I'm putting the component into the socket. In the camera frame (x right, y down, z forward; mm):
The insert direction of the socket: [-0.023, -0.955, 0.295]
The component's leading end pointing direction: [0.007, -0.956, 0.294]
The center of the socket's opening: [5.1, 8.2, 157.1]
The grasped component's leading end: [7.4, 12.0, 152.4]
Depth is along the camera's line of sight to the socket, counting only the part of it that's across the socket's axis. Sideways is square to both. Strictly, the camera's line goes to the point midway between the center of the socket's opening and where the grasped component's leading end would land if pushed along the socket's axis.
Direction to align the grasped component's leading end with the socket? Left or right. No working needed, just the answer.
Left
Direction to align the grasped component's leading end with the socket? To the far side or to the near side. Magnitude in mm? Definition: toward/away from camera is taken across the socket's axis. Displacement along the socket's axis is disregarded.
Far side, 3.2 mm
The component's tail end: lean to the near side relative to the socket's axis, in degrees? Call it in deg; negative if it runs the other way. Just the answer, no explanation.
0
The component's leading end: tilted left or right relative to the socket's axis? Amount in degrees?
Right, 2 degrees
